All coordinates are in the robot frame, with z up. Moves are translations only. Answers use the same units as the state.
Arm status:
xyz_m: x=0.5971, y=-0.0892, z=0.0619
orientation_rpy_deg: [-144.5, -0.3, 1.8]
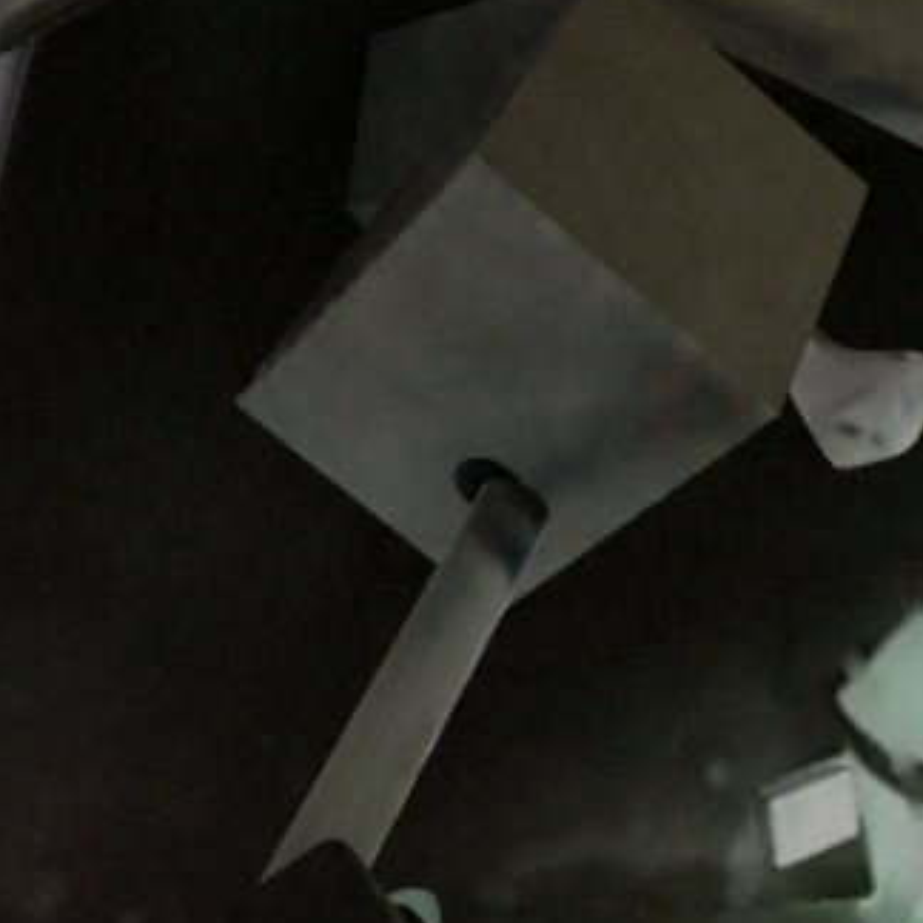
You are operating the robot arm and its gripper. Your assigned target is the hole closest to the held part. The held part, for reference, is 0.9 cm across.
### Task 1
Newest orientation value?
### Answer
[-144.5, -0.3, 1.8]
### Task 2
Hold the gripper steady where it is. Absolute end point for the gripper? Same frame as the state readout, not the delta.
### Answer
x=0.5971, y=-0.0892, z=0.0619
